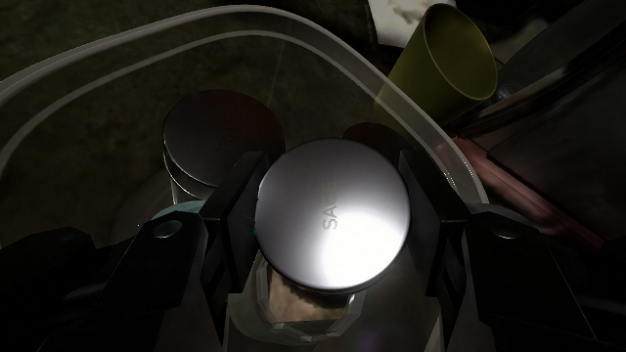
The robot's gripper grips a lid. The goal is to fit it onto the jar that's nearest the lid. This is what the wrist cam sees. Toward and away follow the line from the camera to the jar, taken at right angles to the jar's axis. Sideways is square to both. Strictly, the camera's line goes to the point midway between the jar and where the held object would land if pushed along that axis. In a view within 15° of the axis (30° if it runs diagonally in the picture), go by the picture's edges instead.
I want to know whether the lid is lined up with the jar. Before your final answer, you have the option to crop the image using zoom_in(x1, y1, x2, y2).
zoom_in(200, 62, 490, 352)
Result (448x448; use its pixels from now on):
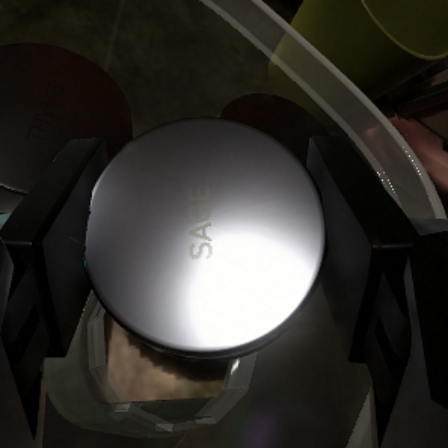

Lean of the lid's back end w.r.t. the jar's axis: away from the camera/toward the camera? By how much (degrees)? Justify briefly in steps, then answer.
Leading end at (205, 243)
10 mm back along its center line: (201, 228)
If it were straight, that would be at (227, 226)
The difference has a component of 19.8 px toward the camera
At about 4.59 px/mm, that's 19.8 / 4.59 = 4.3 mm
Its back end leans asin(4.3 / 10) = 25° that way, so its leading end points away from the camera
So: toward, 25°

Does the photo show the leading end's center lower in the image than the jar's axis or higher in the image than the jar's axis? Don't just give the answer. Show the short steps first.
Leading end at (205, 243), jar at (181, 331)
Gap along the axis ≈ 15.5 mm
Pushed straight on, it lands at (178, 264)
Its miss has a component of 59.5 px up in the image
Scale that way ≈ 4.58 px/mm
Offset = 59.5 / 4.58 = 13.0 mm
So: higher

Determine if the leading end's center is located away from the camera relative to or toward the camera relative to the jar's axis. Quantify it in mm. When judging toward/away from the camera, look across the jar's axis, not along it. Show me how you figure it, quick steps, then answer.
Leading end at (205, 243), jar at (181, 331)
Gap along the axis ≈ 15.5 mm
Pushed straight on, it lands at (178, 264)
Its miss has a component of 29.5 px away from the camera
Scale that way ≈ 4.08 px/mm
Offset = 29.5 / 4.08 = 7.2 mm
So: away, 7.2 mm
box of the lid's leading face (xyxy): [98, 145, 319, 361]
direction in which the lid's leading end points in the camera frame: [0.13, 0.40, 0.91]
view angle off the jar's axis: 23°
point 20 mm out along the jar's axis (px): (221, 314)
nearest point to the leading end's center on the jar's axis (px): (211, 319)
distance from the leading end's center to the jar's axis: 14.9 mm
